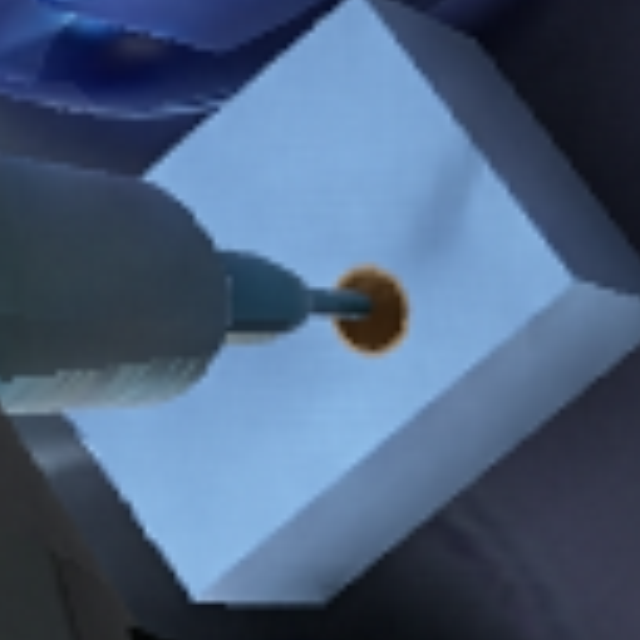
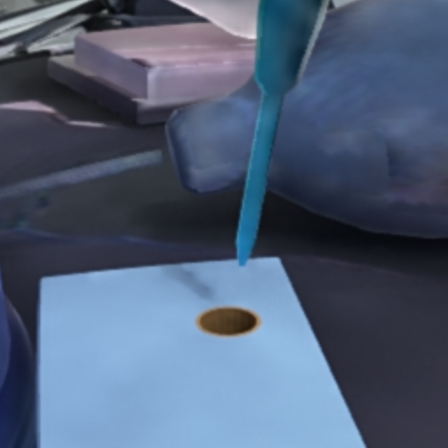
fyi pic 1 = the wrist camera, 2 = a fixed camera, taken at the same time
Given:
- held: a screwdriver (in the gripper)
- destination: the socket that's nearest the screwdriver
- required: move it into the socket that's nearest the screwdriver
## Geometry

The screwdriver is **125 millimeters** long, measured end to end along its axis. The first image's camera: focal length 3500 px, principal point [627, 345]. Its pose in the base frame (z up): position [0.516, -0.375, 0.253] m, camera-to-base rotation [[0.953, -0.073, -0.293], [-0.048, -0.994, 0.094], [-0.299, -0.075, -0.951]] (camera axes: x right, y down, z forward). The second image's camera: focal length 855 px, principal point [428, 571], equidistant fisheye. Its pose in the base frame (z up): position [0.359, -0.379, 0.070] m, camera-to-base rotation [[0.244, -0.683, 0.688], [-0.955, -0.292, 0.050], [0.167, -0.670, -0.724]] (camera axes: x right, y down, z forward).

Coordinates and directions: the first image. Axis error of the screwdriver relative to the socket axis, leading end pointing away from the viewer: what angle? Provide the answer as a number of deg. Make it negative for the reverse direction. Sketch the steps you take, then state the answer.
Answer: Leading end at [369, 305]
50 mm back along its center line: [102, 289]
If it were straight, that would be at [35, 227]
The difference has a component of 77.6 px toward the viewer
At about 16.41 px/mm, that's 77.6 / 16.41 = 4.7 mm
Its tail end leans asin(4.7 / 50) = 5° that way, so its leading end points away from the viewer
Answer: 5
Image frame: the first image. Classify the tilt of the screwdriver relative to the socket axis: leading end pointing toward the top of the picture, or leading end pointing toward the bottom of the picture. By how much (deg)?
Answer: Up, 3°
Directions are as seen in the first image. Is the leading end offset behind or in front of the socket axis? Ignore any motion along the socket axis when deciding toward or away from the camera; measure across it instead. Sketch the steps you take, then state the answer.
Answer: The first image: leading end at [369, 305], socket at [369, 310]
The second image: leading end at [241, 265], socket at [228, 321]
Let g be the gap along the axis, d the offset away from the first image's camera, and s the offset downward in the first image
s ≈ -0.3 mm
In the first image it looks 0.1 mm out along the axis: 0.38 g + 0.93 d = 0.1
In the second image it looks 5.5 mm out along the axis: 0.85 g - 0.4 d - 0.34 s = 5.5
Solving: g = 5.4 mm, d = -2.1 mm
Answer: In front
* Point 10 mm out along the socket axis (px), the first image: [315, 298]
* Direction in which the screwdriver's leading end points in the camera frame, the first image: [0.22, 0.01, 0.98]
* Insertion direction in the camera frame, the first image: [0.30, 0.08, 0.95]
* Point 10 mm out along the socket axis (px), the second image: [232, 230]
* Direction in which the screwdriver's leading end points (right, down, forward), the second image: [-0.26, 0.70, 0.67]
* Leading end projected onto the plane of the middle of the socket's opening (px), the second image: [239, 312]
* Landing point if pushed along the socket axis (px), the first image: [397, 312]
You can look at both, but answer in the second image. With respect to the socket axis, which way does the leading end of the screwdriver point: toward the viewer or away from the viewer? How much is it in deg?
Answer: Toward, 2°
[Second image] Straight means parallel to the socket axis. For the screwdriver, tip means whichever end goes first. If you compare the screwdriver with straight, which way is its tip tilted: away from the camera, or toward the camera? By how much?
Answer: Toward the camera, 2 degrees
